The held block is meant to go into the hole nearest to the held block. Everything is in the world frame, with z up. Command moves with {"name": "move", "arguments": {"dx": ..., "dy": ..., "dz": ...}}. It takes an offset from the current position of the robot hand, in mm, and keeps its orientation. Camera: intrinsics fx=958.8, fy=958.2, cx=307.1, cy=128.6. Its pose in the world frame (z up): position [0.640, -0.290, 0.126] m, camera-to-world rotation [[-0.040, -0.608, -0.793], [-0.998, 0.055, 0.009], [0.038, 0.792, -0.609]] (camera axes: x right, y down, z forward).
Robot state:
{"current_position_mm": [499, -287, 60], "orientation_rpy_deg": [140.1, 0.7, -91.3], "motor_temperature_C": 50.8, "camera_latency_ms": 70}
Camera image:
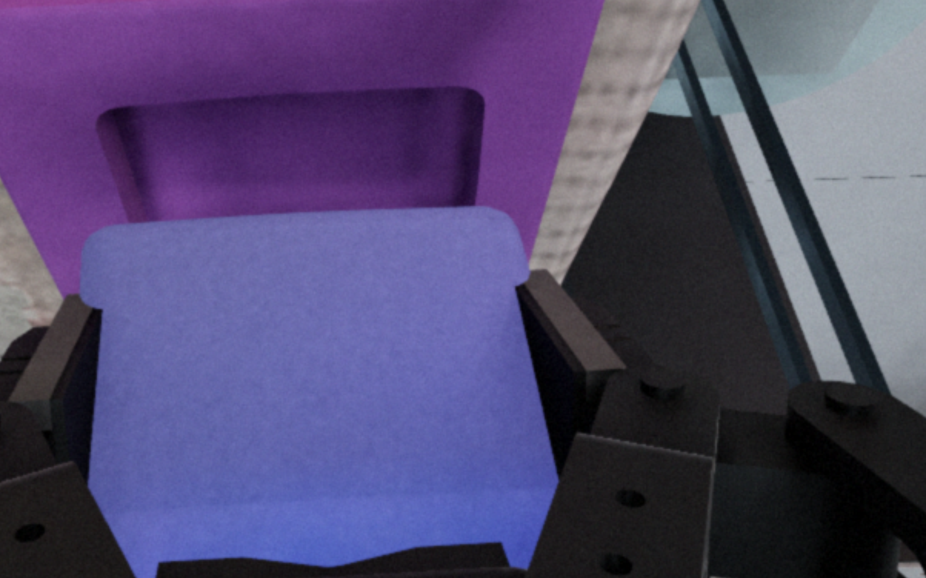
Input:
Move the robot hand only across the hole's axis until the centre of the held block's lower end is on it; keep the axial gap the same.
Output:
{"name": "move", "arguments": {"dx": -5, "dy": 0, "dz": 0}}

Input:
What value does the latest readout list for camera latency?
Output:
70 ms
